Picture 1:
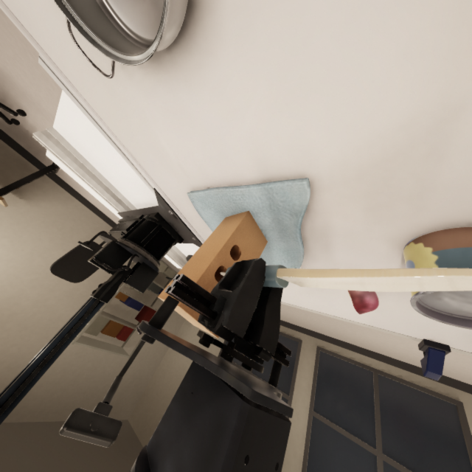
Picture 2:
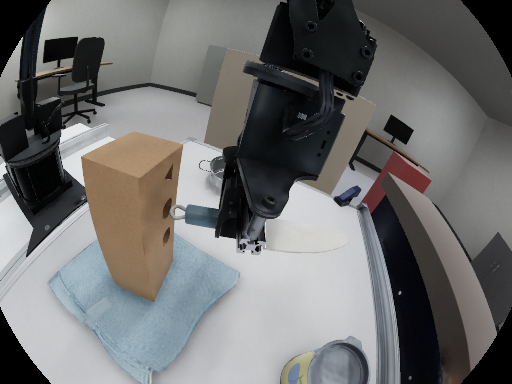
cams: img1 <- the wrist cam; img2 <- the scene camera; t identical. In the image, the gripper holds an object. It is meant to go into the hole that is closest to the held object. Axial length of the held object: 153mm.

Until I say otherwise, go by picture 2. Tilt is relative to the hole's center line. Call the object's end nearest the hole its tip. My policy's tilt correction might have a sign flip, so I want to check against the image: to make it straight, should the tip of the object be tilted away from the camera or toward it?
The tip should be tilted away from the camera.
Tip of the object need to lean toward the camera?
No
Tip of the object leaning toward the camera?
Yes
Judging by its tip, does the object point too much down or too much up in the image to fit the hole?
down
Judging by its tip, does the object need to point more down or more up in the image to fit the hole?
up
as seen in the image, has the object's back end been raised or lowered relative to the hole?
it's been raised.
